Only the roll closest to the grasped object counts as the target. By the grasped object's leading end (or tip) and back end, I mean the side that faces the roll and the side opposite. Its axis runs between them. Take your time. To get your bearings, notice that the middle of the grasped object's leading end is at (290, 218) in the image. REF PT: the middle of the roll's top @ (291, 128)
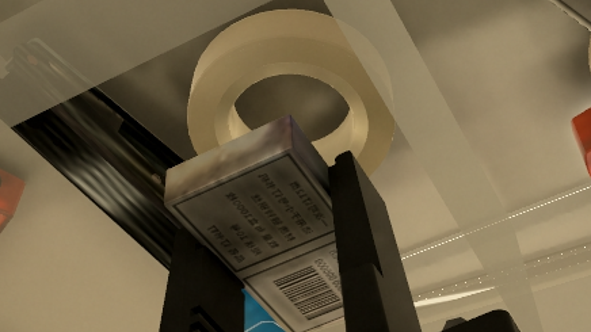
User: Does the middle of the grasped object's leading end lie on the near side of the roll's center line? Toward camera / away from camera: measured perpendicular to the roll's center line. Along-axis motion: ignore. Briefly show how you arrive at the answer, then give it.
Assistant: Leading end at (290, 218), roll at (291, 128)
Gap along the axis ≈ 19.0 mm
Pushed straight on, it lands at (291, 163)
Its miss has a component of 35.3 px to the far side
Scale that way ≈ 3.46 px/mm
Offset = 35.3 / 3.46 = 10.2 mm
Answer: no
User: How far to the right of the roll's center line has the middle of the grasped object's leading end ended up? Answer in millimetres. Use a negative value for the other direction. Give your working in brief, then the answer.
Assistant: Leading end at (290, 218), roll at (291, 128)
Gap along the axis ≈ 19.0 mm
Pushed straight on, it lands at (291, 163)
Its miss has a component of 1.3 px right
Scale that way ≈ 4.38 px/mm
Offset = 1.3 / 4.38 = 0.3 mm
Answer: +0.3
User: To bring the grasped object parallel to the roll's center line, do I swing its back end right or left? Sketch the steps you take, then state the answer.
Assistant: Leading end at (290, 218)
10 mm back along its center line: (292, 252)
If it were straight, that would be at (289, 250)
The difference has a component of 3.0 px right
At about 4.83 px/mm, that's 3.0 / 4.83 = 0.6 mm
Its back end leans asin(0.6 / 10) = 3° that way, so its leading end points left
Answer: left
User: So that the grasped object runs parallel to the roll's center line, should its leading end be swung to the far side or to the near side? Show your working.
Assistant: If it were straight, the grasped object would be seen about 42° from end-on
It's seen about 46° from end-on
Its back end leans 46 - 42 = 4° to the far side, so its leading end points to the near side
Answer: far side
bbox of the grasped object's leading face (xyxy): [165, 112, 399, 304]
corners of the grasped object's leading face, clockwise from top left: (165, 169), (290, 112), (399, 261), (290, 304)
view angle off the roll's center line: 36 deg
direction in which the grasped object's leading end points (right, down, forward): [-0.09, -0.68, 0.73]
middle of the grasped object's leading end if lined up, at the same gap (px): (289, 182)
